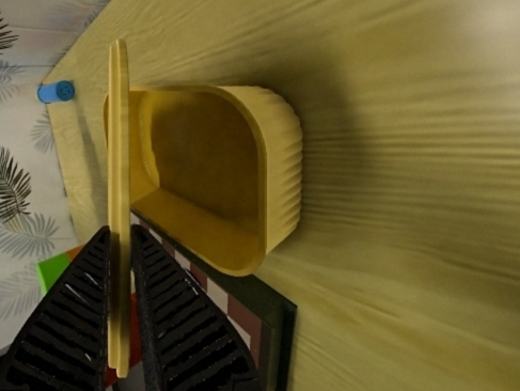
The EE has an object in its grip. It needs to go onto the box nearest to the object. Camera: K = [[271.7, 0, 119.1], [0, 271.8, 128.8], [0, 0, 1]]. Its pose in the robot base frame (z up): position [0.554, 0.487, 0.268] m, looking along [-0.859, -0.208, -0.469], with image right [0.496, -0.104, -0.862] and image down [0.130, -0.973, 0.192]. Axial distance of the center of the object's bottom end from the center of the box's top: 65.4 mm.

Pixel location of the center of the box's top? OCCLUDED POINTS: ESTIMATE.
(156, 162)

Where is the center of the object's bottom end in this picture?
(117, 183)

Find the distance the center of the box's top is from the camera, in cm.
29.5 cm

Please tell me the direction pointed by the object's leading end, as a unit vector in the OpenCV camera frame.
[1.00, 0.01, 0.04]

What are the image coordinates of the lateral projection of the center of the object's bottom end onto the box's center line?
(101, 179)

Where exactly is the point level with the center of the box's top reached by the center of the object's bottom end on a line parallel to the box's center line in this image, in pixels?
(176, 163)

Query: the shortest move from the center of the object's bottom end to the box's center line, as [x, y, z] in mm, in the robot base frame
[-33.3, -7.1, 0.0]

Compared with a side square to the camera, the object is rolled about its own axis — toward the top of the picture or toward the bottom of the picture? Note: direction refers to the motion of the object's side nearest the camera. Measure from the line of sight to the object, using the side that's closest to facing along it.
Down

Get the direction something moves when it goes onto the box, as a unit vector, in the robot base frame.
[0.00, 0.00, -1.00]

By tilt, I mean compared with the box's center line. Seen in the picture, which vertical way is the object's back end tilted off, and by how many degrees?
Up, 17°

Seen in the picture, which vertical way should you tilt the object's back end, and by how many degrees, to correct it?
Down, 17°

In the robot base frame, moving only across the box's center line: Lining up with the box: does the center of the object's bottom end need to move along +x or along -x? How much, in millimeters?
-x, 33.3 mm

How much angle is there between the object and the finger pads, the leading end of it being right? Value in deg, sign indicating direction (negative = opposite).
90

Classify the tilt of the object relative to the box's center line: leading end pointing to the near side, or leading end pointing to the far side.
Near side

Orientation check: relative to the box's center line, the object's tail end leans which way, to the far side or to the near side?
Far side

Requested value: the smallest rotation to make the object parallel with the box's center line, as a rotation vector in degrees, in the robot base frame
[7, 27, 0]

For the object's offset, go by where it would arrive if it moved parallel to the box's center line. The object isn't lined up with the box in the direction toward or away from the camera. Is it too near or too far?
Too near

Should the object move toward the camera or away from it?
away

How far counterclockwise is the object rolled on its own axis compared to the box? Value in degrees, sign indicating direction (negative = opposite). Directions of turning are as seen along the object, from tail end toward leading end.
19

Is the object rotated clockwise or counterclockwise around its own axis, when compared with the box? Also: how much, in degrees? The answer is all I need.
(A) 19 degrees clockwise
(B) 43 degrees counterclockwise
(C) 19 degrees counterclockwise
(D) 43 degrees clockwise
C
